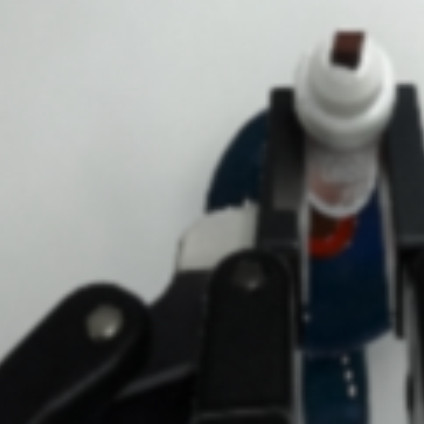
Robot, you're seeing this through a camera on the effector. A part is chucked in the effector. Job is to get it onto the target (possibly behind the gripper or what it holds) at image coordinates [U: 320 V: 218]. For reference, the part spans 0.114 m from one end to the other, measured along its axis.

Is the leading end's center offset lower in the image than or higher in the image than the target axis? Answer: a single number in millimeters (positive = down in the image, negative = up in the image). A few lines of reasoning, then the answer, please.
Leading end at (339, 179), target at (320, 218)
Gap along the axis ≈ 4.0 mm
Pushed straight on, it lands at (339, 179)
Its miss has a component of 38.9 px up in the image
Scale that way ≈ 4.18 px/mm
Offset = 38.9 / 4.18 = 9.3 mm
So: -9.3
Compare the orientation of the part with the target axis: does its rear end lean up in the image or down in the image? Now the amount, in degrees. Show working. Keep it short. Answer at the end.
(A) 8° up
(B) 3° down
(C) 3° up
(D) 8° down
Leading end at (339, 179)
50 mm back along its center line: (342, 136)
If it were straight, that would be at (339, 170)
The difference has a component of 34.3 px up in the image
At about 5.16 px/mm, that's 34.3 / 5.16 = 6.6 mm
Its rear end leans asin(6.6 / 50) = 8° that way, so its leading end points down in the image
So: A
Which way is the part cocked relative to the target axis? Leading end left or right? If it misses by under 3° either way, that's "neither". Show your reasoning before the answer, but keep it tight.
Leading end at (339, 179)
50 mm back along its center line: (342, 136)
If it were straight, that would be at (339, 170)
The difference has a component of 1.8 px right
At about 4.84 px/mm, that's 1.8 / 4.84 = 0.4 mm
Its rear end leans asin(0.4 / 50) = 0° that way
So: neither
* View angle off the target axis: 1°
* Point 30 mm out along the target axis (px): (317, 219)
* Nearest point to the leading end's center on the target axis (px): (319, 218)
